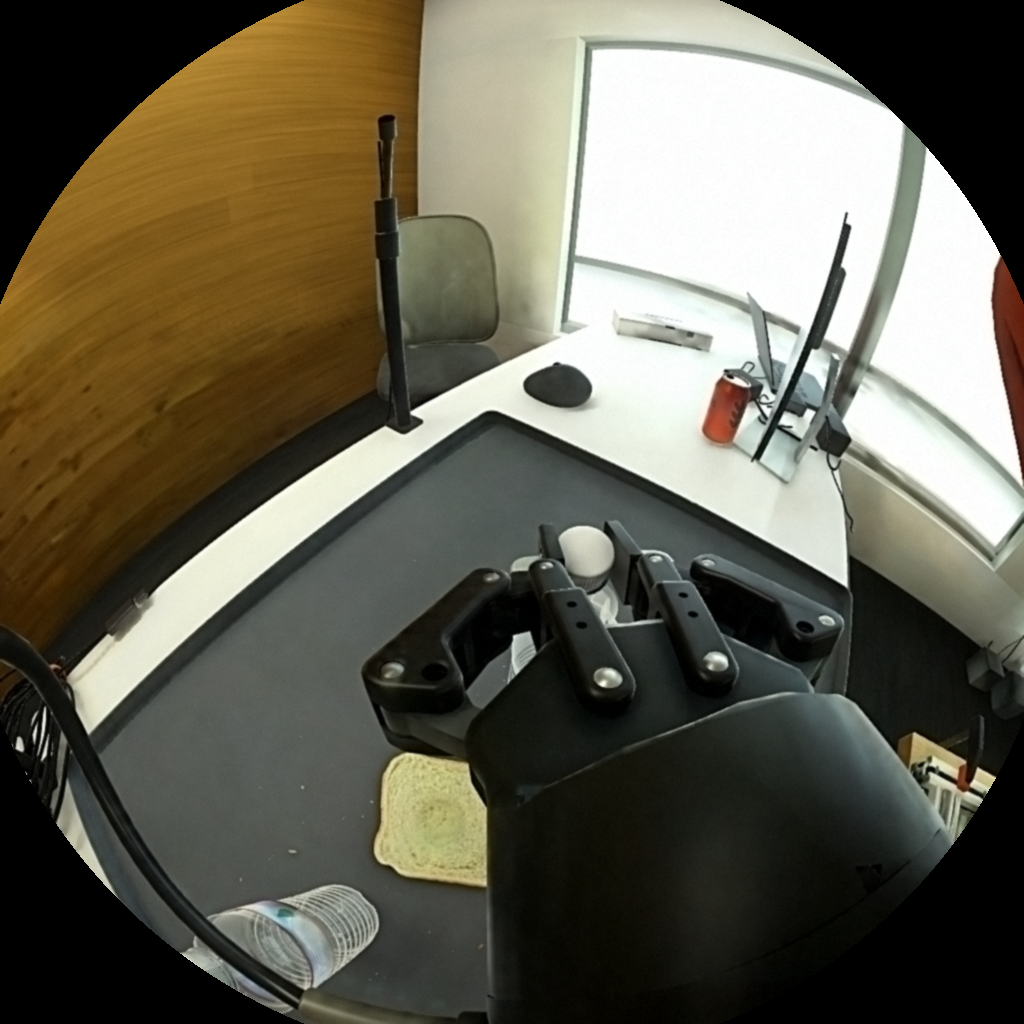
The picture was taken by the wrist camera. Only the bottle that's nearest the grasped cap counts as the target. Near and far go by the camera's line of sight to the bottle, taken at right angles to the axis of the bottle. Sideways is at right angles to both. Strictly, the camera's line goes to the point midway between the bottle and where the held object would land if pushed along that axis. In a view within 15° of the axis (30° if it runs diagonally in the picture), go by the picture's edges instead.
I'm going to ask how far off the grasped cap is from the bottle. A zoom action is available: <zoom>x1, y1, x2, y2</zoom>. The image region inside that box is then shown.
<zoom>530, 550, 680, 700</zoom>
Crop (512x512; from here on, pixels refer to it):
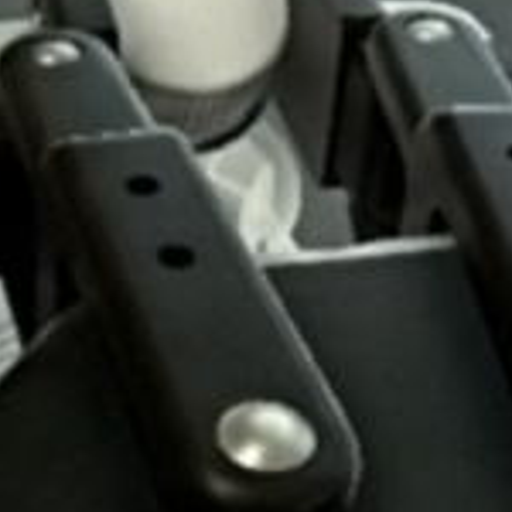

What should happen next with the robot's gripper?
Swing the grasped cap's top 8 degrees away from the viewer, pivoting on its leading end. Move the grasped cap 0.83 cm to the right and 1.28 cm toward the viewer. Then guide it straight on.

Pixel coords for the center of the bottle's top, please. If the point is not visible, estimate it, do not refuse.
(197, 181)

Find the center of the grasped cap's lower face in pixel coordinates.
(170, 64)

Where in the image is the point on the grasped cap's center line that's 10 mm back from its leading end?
(181, 26)

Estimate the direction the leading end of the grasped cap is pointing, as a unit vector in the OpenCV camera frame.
[0.01, 0.60, 0.80]

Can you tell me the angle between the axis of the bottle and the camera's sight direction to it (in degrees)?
33 degrees

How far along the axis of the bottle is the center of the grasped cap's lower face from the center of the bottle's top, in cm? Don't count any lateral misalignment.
0.49 cm

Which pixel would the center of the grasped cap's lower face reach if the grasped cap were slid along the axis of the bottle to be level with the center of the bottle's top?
(163, 86)
